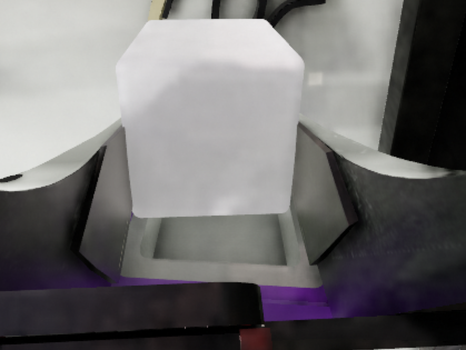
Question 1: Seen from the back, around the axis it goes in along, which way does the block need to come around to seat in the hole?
Clockwise
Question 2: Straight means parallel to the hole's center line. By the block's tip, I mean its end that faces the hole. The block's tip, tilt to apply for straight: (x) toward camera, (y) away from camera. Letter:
y
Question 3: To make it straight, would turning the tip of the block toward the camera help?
No
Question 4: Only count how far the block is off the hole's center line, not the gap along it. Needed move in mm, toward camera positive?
5.7 mm
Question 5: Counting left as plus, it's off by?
6.3 mm
